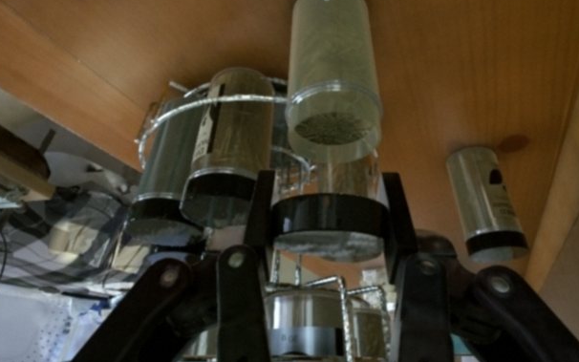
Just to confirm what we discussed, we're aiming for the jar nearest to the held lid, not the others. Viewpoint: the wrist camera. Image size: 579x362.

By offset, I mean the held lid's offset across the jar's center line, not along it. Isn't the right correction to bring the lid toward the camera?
Yes
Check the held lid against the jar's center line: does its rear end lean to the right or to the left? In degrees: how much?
Left, 1°
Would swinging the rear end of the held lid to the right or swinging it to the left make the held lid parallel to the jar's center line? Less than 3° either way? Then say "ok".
ok
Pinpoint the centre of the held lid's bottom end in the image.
(329, 212)
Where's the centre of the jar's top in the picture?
(334, 139)
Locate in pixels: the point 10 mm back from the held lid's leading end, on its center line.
(329, 239)
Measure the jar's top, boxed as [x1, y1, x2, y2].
[287, 109, 381, 163]
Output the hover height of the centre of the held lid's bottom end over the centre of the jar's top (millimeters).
32.5 mm
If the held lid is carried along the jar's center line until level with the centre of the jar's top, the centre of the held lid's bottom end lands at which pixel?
(327, 143)
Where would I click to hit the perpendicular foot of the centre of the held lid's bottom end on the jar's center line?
(337, 210)
